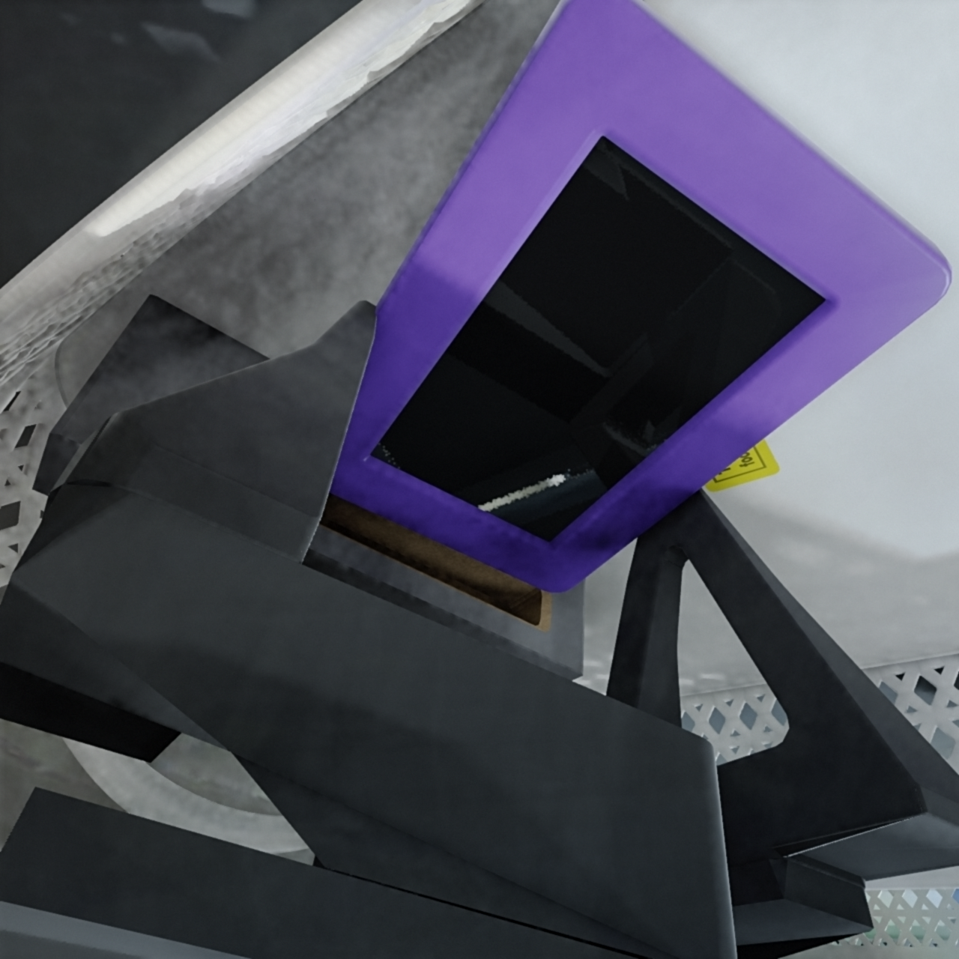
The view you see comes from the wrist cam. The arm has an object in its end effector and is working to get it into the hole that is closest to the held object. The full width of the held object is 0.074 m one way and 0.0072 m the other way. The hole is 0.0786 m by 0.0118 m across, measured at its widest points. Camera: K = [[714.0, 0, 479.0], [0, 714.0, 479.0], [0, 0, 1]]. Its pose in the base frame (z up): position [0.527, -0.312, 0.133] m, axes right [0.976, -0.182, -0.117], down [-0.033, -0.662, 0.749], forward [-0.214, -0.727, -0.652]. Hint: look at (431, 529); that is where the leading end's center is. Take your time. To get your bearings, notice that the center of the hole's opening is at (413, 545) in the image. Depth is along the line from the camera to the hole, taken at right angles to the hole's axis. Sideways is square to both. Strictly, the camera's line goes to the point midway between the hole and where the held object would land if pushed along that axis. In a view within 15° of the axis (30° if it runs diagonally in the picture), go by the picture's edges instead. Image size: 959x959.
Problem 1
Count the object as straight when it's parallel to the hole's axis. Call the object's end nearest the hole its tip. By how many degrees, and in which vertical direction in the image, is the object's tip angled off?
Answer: 5° down

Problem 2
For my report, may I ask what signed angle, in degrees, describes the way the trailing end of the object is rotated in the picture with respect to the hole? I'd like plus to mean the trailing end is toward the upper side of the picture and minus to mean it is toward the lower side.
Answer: +5°

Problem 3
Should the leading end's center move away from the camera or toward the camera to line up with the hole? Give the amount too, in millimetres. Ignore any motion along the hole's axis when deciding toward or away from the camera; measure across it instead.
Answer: toward, 0.5 mm

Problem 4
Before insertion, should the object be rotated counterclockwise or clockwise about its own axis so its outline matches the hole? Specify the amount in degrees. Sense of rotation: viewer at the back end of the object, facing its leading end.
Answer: counterclockwise, 1°

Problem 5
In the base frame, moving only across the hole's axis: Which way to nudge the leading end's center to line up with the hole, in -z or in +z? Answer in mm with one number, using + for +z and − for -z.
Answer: 0.4

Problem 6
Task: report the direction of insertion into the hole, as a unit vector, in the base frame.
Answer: [-0.71, -0.70, 0.00]

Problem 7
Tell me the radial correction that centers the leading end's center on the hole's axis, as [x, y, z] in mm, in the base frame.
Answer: [-0.2, 0.2, 0.4]
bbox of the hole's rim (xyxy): [252, 452, 542, 628]
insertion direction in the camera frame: [-0.57, 0.49, 0.66]
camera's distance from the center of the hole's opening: 17.3 cm
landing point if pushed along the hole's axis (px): (414, 544)
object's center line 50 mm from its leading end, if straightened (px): (571, 411)
